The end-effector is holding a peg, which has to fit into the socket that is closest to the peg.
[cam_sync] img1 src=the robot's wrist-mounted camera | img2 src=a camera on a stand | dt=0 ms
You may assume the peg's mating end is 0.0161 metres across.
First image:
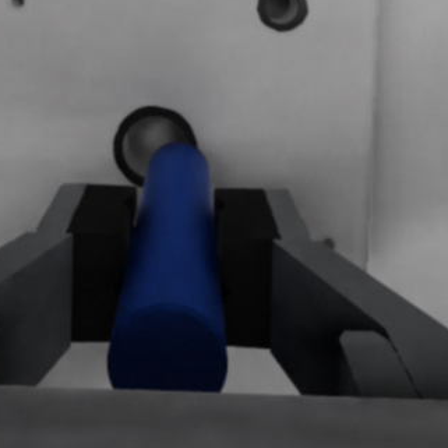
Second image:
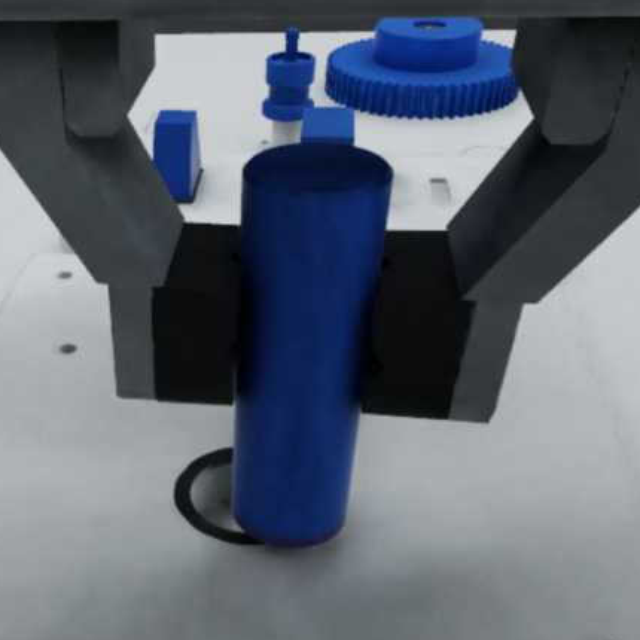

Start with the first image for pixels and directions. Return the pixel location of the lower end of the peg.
(178, 171)

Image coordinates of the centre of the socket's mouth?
(155, 148)

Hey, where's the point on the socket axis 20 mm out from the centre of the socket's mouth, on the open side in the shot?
(147, 192)

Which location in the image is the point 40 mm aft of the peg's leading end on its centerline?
(171, 301)

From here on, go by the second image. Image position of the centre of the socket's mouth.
(247, 493)

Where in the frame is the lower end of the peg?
(288, 511)

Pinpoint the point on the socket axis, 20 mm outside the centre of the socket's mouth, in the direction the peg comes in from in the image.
(252, 381)

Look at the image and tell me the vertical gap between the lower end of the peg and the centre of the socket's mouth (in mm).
2 mm

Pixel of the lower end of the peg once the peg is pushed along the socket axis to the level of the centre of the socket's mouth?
(287, 519)

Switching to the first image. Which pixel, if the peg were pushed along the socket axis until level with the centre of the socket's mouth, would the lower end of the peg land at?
(178, 168)

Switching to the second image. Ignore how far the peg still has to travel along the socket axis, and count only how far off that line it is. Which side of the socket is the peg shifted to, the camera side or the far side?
The camera side, 5 mm.

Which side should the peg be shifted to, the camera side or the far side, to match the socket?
The far side, 5 mm.

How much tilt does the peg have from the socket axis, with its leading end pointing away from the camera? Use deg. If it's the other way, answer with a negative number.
-1

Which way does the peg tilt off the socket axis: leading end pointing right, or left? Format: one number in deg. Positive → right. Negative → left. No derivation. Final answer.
0
